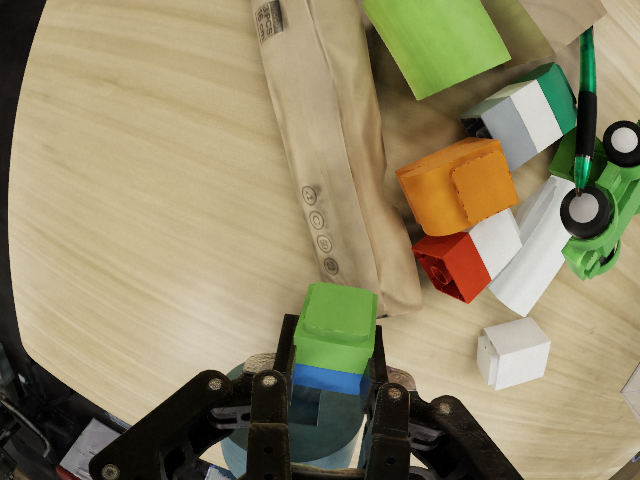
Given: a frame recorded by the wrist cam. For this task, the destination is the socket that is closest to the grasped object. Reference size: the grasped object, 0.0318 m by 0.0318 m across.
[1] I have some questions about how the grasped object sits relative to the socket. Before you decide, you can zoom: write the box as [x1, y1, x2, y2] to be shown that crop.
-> [200, 220, 420, 440]
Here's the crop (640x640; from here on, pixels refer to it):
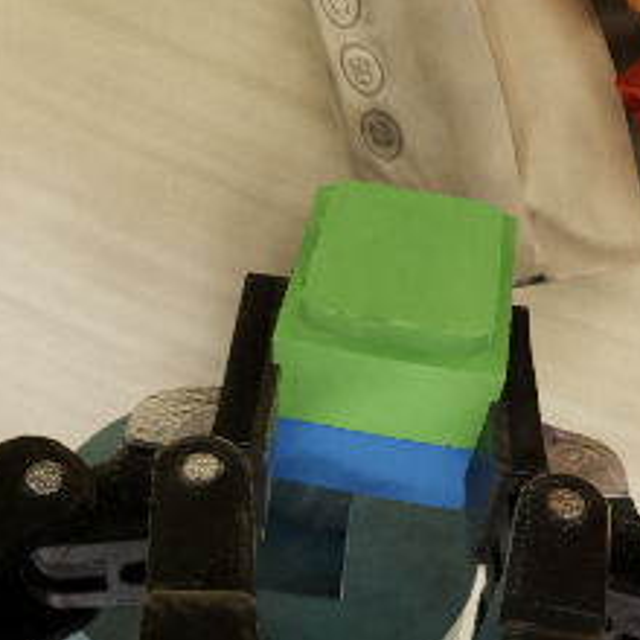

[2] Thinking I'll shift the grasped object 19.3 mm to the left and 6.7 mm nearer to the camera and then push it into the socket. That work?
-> No. Swing the grasped object's back end 16 deg further from the camera, pivoting on its leading end. Turn it 5 deg anticlockwise, as seen from its back end. Then make that move, and push it straight in.

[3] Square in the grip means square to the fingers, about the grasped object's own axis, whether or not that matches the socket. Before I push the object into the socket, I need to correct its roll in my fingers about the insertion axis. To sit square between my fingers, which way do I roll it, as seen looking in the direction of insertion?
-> Counterclockwise

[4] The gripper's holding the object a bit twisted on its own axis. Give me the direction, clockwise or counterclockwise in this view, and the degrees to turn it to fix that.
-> Counterclockwise, 5°

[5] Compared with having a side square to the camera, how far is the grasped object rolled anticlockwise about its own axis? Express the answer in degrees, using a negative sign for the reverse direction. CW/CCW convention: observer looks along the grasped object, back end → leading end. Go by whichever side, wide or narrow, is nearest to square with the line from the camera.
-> -1

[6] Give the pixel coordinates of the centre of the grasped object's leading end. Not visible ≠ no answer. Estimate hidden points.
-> [381, 418]

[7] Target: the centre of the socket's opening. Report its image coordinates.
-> [260, 521]

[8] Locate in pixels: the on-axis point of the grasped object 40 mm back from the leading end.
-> [405, 266]

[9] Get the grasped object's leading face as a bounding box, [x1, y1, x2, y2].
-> [270, 333, 479, 510]

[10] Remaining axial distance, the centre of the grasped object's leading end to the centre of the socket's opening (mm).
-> 23.2 mm

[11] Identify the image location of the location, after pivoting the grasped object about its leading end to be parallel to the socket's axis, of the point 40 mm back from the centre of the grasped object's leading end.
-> [410, 221]

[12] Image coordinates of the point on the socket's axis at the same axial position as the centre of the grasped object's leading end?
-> [266, 431]

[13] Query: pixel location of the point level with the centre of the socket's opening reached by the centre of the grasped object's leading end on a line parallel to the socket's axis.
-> [367, 507]
